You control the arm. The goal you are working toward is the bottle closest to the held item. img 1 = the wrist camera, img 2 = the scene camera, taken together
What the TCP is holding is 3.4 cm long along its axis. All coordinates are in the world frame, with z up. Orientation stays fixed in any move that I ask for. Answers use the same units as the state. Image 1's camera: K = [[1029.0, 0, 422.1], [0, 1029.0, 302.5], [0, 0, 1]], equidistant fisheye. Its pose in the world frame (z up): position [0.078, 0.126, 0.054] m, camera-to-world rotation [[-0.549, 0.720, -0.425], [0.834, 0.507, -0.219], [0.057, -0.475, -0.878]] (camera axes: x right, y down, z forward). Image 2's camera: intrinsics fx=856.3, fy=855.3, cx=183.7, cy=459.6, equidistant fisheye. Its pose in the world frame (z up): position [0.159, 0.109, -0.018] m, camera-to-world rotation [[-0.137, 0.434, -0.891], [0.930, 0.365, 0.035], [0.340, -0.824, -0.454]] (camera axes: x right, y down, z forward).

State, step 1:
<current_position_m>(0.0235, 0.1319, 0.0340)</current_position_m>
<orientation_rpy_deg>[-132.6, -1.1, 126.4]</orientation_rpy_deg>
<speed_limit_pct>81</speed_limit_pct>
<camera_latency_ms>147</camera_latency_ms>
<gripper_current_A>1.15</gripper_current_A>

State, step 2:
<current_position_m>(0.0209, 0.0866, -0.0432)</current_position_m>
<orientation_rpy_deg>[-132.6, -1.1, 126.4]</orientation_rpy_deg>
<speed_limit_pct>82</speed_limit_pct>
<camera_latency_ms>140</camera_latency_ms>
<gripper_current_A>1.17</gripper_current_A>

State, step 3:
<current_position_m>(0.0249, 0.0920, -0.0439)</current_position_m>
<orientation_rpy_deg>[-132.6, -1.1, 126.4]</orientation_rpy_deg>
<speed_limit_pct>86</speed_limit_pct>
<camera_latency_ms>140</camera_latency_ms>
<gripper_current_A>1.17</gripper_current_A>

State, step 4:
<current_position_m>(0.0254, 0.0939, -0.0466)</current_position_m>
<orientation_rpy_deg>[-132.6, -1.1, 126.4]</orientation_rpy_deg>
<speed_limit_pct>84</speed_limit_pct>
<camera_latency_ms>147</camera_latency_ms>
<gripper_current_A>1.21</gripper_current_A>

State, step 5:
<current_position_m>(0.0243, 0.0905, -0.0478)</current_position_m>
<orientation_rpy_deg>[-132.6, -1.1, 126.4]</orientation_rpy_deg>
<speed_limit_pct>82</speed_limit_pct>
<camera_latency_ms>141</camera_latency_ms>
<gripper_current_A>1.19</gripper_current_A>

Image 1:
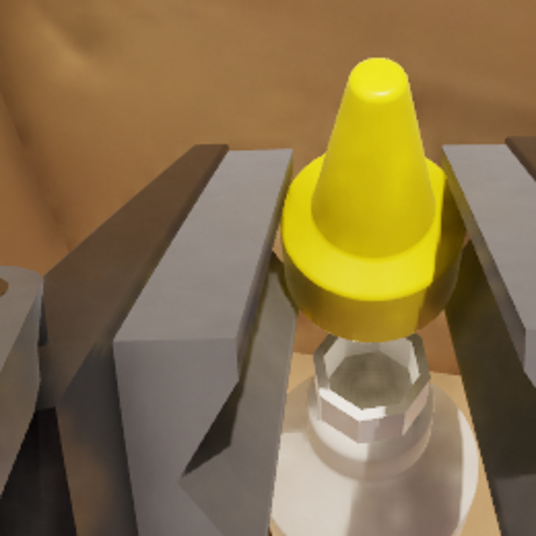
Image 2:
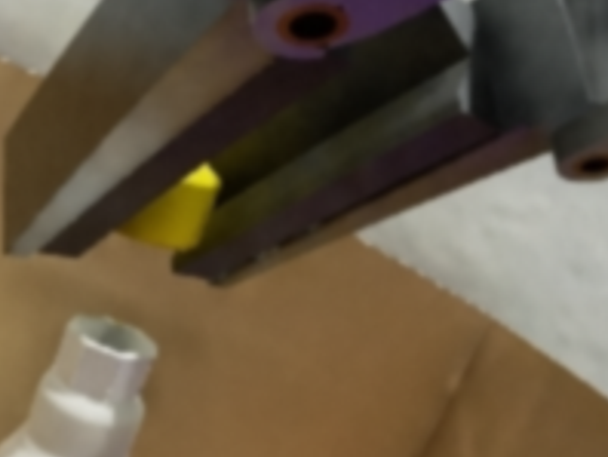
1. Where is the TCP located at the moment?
(0.0243, 0.0905, -0.0478)
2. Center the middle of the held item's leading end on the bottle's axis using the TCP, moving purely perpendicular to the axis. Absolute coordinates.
(0.0278, 0.0932, -0.0478)
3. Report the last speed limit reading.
82%
